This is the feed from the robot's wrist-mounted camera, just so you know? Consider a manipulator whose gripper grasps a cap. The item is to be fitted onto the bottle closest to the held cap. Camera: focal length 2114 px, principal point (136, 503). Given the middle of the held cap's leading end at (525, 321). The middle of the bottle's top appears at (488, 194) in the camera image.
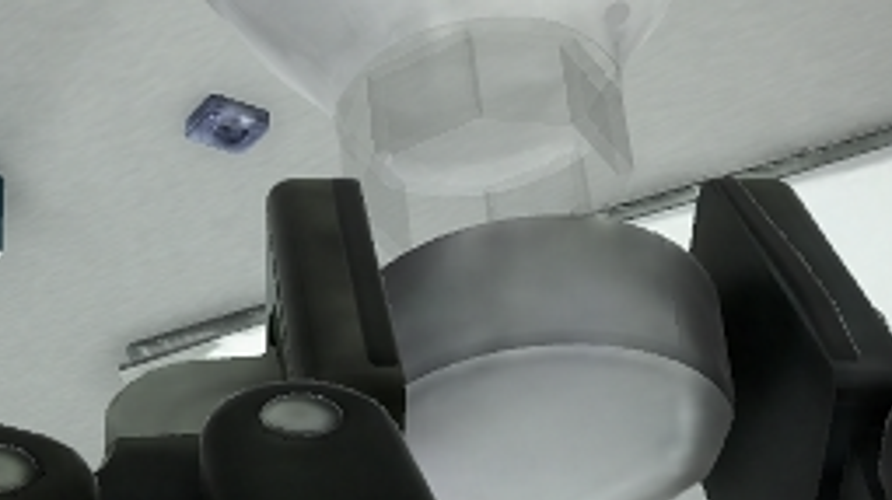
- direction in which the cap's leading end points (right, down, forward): [0.00, -0.87, 0.49]
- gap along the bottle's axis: 0.0166 m
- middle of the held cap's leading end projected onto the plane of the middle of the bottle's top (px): (502, 150)
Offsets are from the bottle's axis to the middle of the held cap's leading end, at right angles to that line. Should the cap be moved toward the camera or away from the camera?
away from the camera
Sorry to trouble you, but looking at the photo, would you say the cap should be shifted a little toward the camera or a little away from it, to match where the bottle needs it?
away
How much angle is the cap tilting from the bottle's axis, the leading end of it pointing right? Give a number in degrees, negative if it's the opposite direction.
1
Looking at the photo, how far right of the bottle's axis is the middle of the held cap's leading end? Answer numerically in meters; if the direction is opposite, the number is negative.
0.0016
